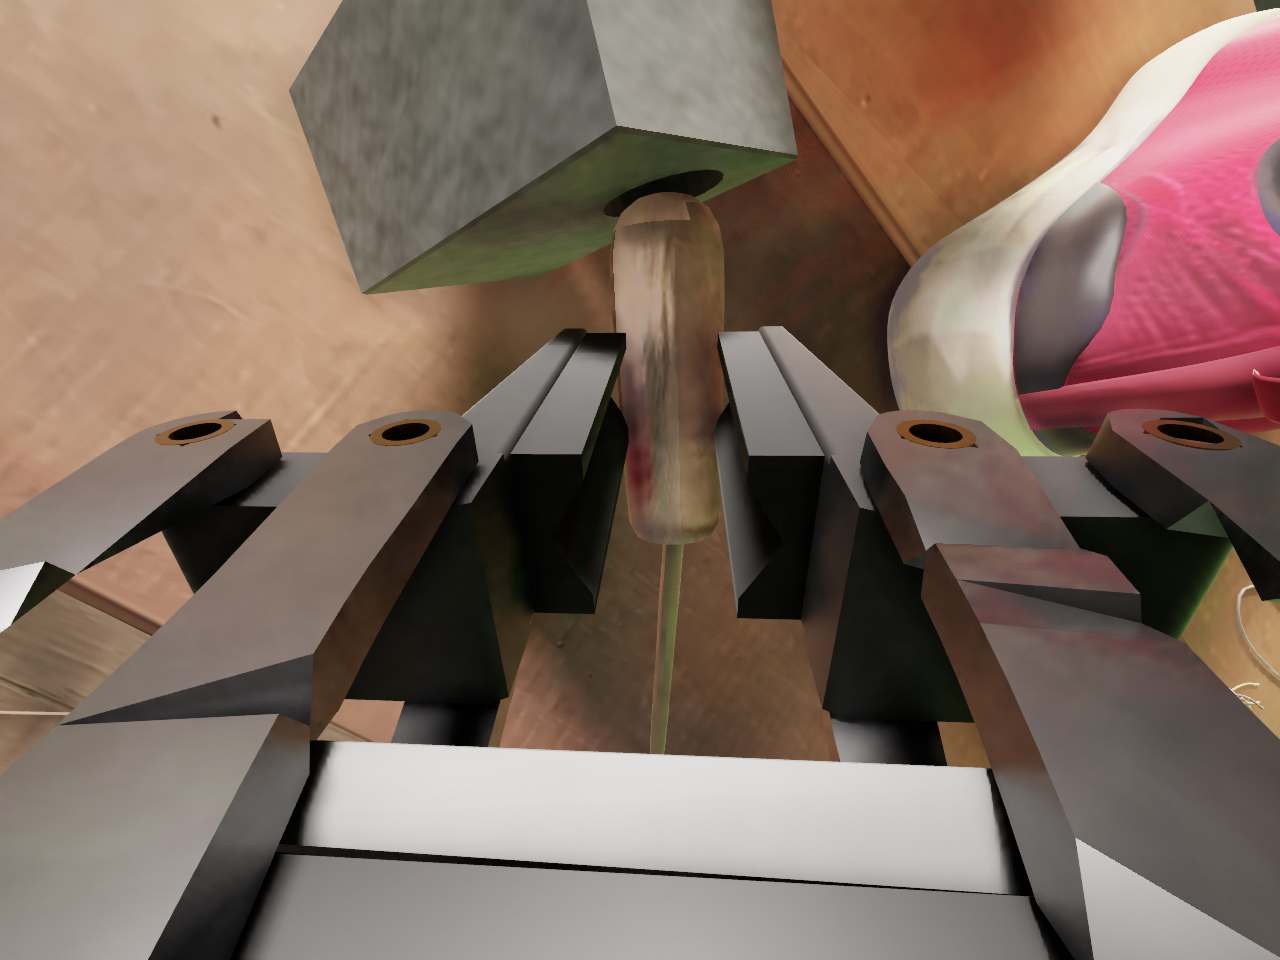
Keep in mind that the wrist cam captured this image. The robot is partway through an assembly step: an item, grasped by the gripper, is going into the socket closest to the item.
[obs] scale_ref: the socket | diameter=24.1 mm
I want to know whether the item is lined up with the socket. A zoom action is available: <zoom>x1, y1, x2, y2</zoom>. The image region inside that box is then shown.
<zoom>410, 60, 920, 570</zoom>
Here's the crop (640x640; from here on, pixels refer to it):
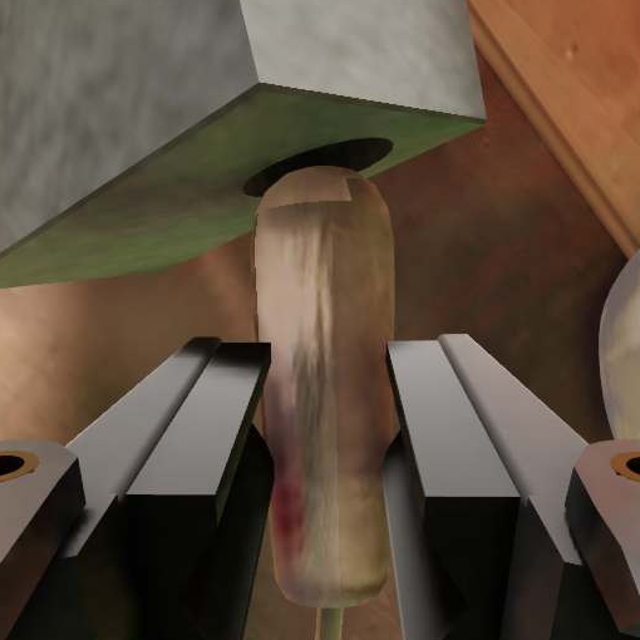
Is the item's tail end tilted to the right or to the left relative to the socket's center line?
left
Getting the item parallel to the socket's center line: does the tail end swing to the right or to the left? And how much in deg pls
12 degrees right
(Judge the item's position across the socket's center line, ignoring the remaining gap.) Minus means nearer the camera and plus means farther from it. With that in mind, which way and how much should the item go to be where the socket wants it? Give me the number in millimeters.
+3.2 mm
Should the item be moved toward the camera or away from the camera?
away from the camera
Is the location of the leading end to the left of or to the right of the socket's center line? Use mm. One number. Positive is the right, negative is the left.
0.3
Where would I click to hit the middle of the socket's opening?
x=317, y=169
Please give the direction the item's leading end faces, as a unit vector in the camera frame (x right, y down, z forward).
[-0.04, -0.97, -0.25]
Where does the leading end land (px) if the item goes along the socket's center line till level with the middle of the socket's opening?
x=318, y=163
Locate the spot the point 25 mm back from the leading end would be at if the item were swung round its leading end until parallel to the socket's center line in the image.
x=357, y=336
